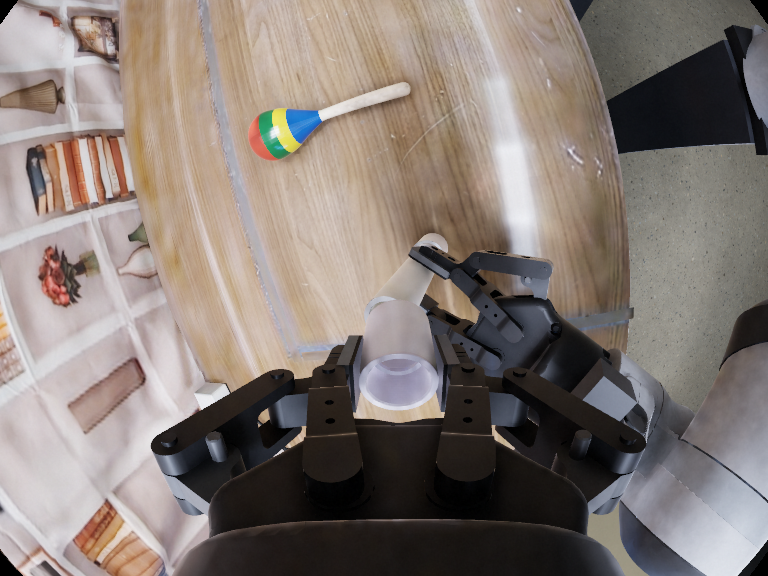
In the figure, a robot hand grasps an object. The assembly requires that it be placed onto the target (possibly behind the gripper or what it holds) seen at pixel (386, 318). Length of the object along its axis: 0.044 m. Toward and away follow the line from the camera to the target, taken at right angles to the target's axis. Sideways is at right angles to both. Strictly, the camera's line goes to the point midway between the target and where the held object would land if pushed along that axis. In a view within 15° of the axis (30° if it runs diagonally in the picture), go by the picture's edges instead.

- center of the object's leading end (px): (397, 327)
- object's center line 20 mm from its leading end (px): (398, 350)
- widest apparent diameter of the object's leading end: 63 px
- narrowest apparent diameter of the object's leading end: 53 px
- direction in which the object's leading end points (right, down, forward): [0.02, -0.45, 0.89]
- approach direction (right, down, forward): [0.28, -0.33, 0.90]
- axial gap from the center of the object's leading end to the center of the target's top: 9.1 mm
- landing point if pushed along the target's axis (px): (401, 320)
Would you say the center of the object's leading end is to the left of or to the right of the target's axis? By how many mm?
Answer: 7.6 mm right
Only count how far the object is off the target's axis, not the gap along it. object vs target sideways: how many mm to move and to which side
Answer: 7.6 mm, left
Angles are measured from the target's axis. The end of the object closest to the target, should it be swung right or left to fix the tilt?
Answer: It should be swung right.
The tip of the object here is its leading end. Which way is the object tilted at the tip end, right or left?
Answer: Left
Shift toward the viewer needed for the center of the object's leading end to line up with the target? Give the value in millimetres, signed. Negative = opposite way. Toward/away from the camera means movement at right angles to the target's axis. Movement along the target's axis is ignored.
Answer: -4.4
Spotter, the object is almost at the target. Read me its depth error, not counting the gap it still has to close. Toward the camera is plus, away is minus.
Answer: +4.4 mm
